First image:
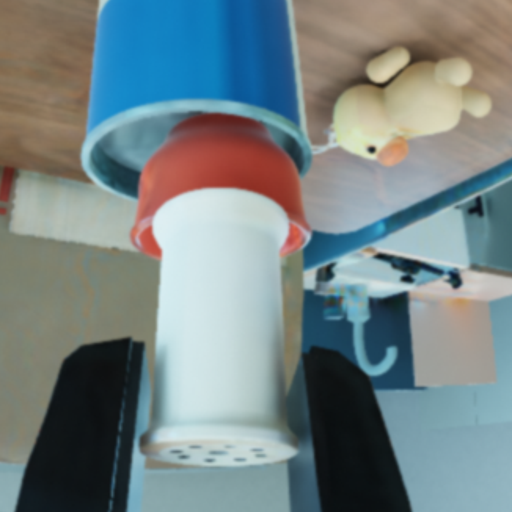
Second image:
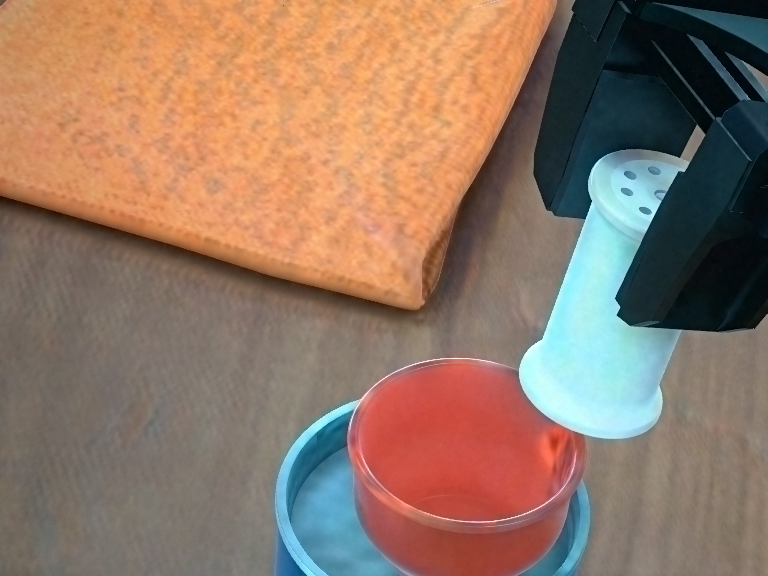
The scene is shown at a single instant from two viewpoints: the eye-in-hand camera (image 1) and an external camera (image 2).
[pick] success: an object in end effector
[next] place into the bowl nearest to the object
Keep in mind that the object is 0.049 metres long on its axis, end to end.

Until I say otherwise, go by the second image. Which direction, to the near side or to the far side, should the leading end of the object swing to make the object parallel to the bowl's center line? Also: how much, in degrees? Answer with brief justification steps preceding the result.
If it were straight, the object would be seen about 46° from end-on
It's seen about 54° from end-on
Its back end leans 54 - 46 = 8° to the far side, so its leading end points to the near side
Final answer: far side, 8°
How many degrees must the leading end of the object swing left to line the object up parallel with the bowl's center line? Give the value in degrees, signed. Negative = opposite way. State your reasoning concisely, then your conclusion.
Leading end at [589, 390]
10 mm back along its center line: [604, 352]
If it were straight, that would be at [595, 354]
The difference has a component of 8.3 px right
At about 5.12 px/mm, that's 8.3 / 5.12 = 1.6 mm
Its back end leans asin(1.6 / 10) = 9° that way, so its leading end points left
Final answer: -9
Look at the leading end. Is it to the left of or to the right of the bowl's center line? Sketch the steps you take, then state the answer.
Leading end at [589, 390], bowl at [467, 439]
Gap along the axis ≈ 4.9 mm
Pushed straight in, it lands at [586, 407]
Its miss has a component of 112.6 px right
Scale that way ≈ 5.07 px/mm
Offset = 112.6 / 5.07 = 22.2 mm
Final answer: right
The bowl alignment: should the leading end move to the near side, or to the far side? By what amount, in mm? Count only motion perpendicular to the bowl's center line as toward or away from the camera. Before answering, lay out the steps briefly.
The second image: leading end at [589, 390], bowl at [467, 439]
The first image: leading end at [220, 225], bowl at [220, 242]
Let g be the gap along the axis, d the offset away from the second image's camera, and s the offset to the right in the second image
s ≈ 22.2 mm
In the second image it looks 12.9 mm out along the axis: 0.7 g + 0.71 d - 0.02 s = 12.9
In the first image it looks -3.6 mm out along the axis: 0.95 g - 0.17 d - 0.26 s = -3.6
Solving: g = 4.8 mm, d = 14.1 mm
Final answer: near side, 14.1 mm
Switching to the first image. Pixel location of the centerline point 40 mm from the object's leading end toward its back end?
[219, 408]
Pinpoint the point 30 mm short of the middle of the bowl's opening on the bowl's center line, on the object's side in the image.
[222, 357]
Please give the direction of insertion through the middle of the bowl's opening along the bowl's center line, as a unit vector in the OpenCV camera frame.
[0.01, -0.92, 0.39]
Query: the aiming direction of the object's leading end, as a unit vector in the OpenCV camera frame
[0.04, -0.82, 0.56]
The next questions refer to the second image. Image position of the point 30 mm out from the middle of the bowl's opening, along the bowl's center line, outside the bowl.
[482, 329]
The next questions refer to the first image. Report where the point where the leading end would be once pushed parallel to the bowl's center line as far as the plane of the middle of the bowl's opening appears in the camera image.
[220, 205]
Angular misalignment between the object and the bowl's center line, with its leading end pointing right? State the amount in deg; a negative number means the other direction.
1
